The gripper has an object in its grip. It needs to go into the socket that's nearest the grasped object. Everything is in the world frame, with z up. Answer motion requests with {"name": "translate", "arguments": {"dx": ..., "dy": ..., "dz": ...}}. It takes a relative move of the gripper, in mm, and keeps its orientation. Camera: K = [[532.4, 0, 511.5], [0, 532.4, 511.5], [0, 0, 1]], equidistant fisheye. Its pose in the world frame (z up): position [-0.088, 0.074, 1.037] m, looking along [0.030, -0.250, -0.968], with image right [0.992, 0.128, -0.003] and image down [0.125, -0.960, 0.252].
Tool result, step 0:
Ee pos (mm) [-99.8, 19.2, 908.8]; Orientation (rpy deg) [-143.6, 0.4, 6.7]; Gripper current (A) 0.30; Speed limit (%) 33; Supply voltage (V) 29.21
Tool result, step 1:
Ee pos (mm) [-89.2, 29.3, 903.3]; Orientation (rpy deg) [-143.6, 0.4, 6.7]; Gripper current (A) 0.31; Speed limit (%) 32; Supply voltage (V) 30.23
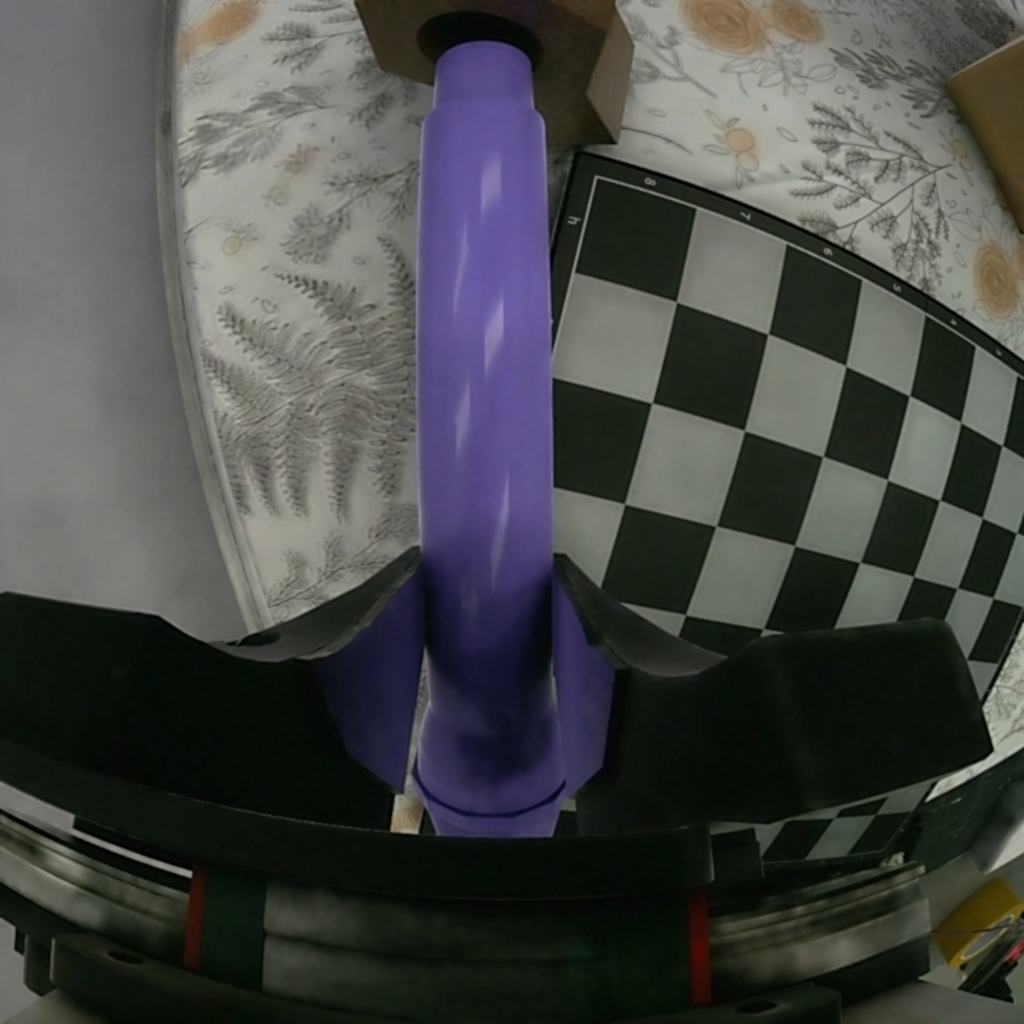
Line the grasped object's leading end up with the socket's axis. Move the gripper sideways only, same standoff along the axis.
{"name": "translate", "arguments": {"dx": -2.4, "dy": 0.1, "dz": -1.1}}
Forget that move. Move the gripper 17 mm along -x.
{"name": "translate", "arguments": {"dx": -17.0, "dy": 0.0, "dz": 0.0}}
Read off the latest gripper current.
0.31 A
